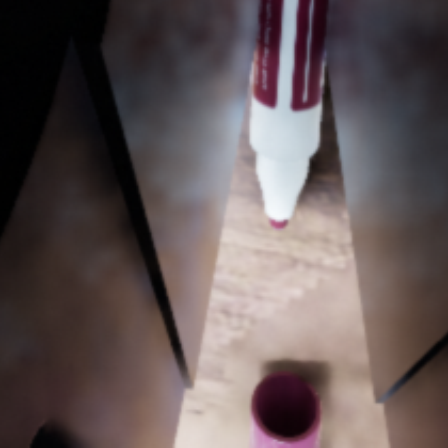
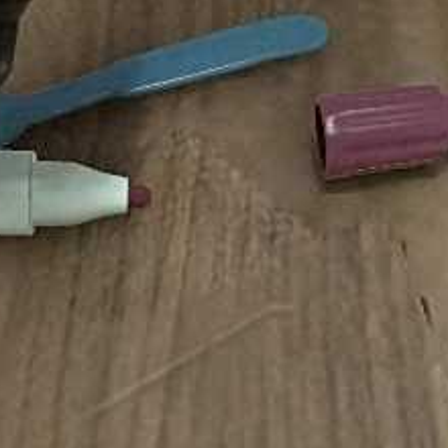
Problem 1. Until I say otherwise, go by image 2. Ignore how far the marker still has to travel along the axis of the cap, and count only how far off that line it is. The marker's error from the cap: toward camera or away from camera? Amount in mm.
Away from camera, 2.2 mm.
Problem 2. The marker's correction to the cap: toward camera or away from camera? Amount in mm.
Toward camera, 2.2 mm.
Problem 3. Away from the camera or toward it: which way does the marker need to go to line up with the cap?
toward
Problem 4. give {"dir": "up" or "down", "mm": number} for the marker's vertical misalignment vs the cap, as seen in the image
{"dir": "down", "mm": 7.4}
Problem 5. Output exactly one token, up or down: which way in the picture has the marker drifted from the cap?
down
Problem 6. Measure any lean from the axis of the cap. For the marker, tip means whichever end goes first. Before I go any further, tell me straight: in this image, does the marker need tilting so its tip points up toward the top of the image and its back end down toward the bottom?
Yes
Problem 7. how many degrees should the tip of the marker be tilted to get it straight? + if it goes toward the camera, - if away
+9.0°
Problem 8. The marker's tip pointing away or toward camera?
away
